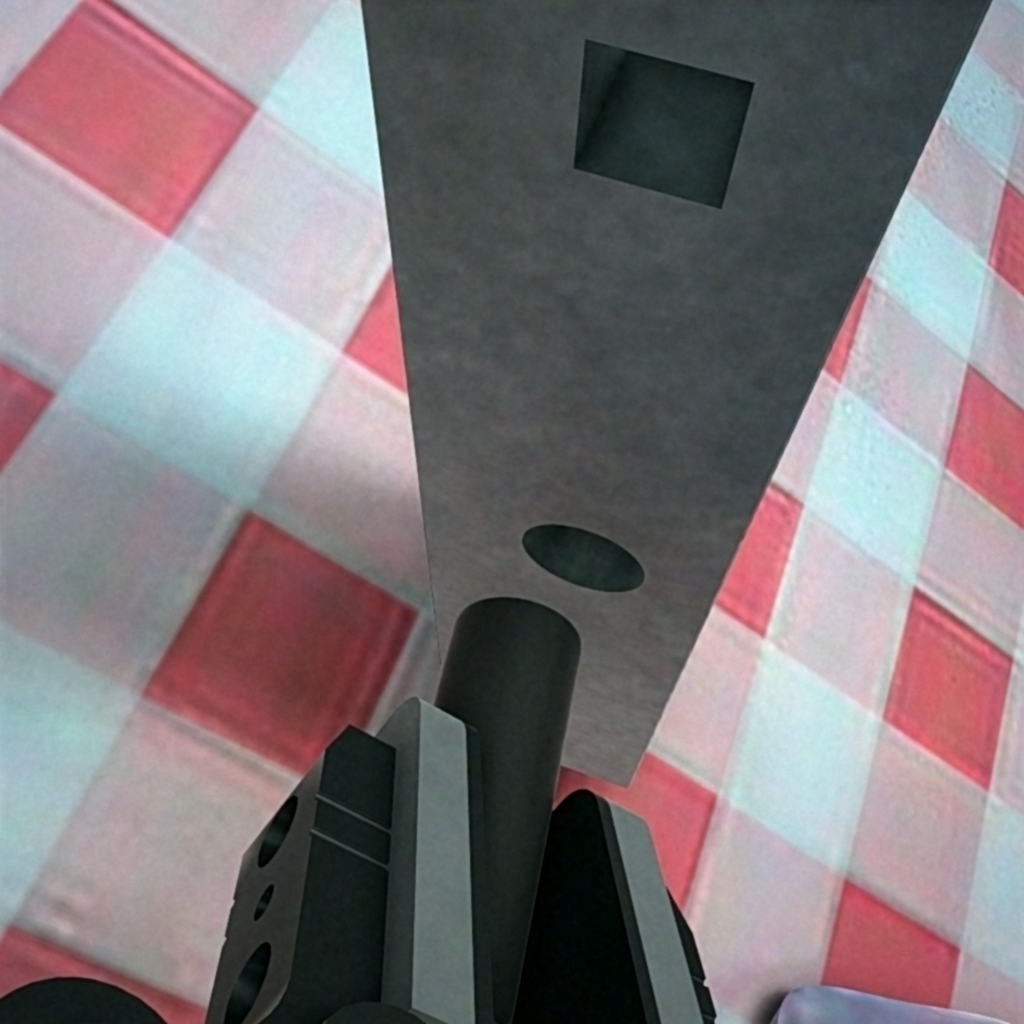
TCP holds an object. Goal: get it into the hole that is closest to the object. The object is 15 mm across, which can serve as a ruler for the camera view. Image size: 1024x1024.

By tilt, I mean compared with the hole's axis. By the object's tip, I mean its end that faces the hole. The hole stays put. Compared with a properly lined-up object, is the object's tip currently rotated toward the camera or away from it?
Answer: The tip is rotated 16° away from the camera.
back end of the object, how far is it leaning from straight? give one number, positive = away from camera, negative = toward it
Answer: -16°
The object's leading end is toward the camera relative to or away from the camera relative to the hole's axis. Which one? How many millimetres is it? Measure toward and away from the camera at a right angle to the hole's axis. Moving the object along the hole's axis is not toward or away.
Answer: Toward, 4 mm
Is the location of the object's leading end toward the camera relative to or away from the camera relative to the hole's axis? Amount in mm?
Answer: Toward, 4 mm
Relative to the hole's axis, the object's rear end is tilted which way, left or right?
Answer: Right
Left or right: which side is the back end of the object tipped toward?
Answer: Right
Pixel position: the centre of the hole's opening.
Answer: [582, 559]
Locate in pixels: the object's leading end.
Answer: [517, 638]
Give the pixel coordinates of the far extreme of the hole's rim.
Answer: [572, 583]
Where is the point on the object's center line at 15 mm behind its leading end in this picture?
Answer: [492, 751]
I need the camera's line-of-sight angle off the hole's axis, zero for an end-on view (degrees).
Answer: 65 degrees
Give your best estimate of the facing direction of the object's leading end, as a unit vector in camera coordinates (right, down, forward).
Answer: [0.18, -0.72, 0.67]
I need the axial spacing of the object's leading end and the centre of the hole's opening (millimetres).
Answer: 14 mm
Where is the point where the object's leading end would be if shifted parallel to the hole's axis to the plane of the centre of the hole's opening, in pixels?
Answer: [557, 535]
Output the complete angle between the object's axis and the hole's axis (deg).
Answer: 17 degrees
